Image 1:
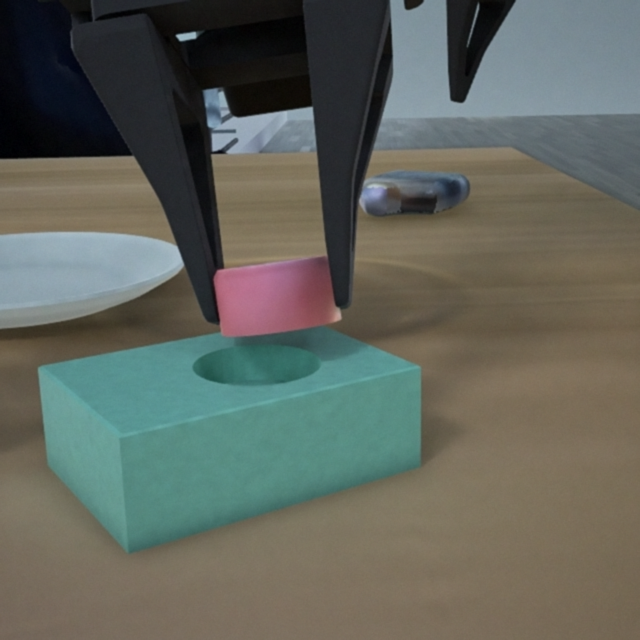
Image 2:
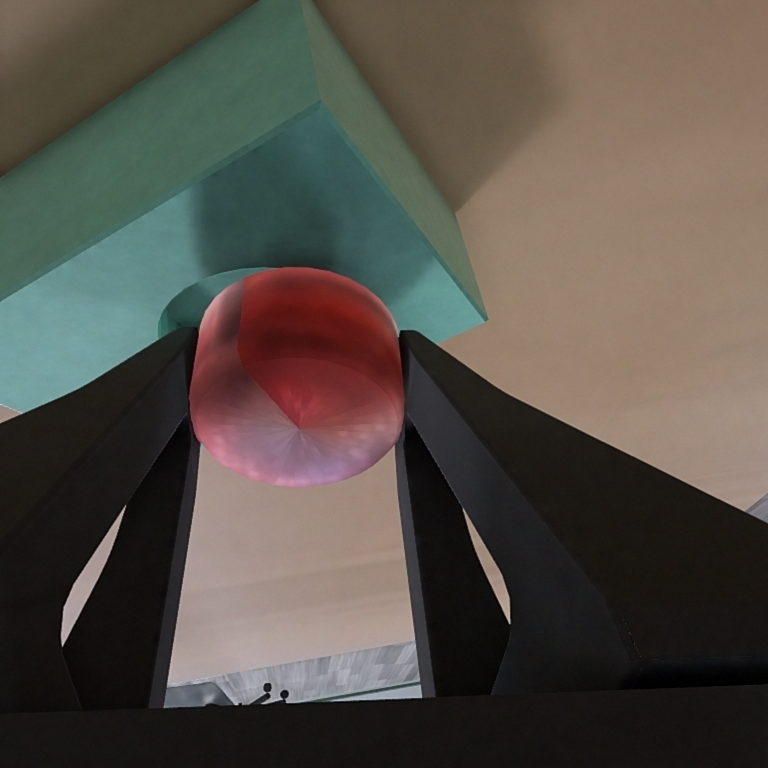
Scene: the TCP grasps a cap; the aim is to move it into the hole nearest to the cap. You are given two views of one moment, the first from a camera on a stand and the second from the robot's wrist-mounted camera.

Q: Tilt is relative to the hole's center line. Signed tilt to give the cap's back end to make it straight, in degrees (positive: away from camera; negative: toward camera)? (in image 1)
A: -11°
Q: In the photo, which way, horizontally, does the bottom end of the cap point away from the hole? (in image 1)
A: Right
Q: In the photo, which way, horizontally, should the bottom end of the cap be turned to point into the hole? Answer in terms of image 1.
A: Left
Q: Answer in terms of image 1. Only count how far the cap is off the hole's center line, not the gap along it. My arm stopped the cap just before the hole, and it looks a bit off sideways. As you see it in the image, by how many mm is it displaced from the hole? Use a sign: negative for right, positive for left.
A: -7 mm
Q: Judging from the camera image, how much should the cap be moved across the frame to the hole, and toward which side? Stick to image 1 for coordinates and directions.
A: 7 mm toward the left
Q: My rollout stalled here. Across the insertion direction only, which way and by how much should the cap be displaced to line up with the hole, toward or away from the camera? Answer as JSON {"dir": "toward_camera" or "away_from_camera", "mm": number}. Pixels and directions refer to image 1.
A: {"dir": "toward_camera", "mm": 6}
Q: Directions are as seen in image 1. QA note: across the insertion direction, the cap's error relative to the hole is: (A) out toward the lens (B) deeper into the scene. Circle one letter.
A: B
